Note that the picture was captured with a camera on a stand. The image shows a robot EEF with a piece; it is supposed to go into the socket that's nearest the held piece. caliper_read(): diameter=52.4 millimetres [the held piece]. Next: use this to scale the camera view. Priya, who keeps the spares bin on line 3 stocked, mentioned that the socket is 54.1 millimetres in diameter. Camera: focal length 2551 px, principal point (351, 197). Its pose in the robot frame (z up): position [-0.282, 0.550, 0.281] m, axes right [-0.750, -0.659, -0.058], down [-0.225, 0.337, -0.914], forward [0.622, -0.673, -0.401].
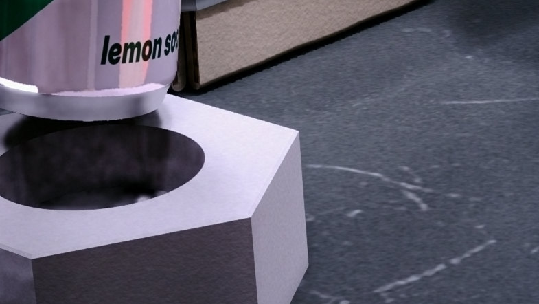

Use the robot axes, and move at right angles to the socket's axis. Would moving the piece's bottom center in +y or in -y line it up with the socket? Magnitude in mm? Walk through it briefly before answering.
Move right ≈ 4.1 mm, along [-0.66, -0.76, 0.00]
Move away from the camera ≈ -25.8 mm, along [0.76, -0.66, 0.00]
y: 4.1 × -0.76 + -25.8 × -0.66 = 13.9 mm
Final answer: +y, 13.9 mm
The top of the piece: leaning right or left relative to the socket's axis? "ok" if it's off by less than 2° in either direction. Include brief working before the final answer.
Bottom at (72, 97)
20 mm back along its center line: (75, 21)
If it were straight, that would be at (64, 23)
The difference has a component of 11.9 px right
At about 3.98 px/mm, that's 11.9 / 3.98 = 3.0 mm
Its top leans asin(3.0 / 20) = 9° that way, so its bottom points left
Final answer: Right
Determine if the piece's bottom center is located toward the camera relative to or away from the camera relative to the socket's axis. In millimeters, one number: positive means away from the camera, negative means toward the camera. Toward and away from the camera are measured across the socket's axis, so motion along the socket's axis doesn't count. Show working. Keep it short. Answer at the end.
Bottom at (72, 97), socket at (96, 165)
Gap along the axis ≈ 8.8 mm
Pushed straight in, it lands at (75, 129)
Its miss has a component of 38.5 px away from the camera
Scale that way ≈ 1.49 px/mm
Offset = 38.5 / 1.49 = 25.8 mm
Final answer: 25.8
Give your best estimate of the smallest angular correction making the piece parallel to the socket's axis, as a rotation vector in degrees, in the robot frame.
[-10, 2, 0]
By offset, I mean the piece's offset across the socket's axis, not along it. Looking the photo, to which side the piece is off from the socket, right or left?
Left
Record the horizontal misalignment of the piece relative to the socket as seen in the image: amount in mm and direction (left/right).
4.1 mm left
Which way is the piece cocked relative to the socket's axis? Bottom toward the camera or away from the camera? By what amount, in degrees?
Toward, 5°
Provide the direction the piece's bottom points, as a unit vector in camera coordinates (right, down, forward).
[-0.08, 0.95, 0.29]
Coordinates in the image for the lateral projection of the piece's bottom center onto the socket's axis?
(92, 133)
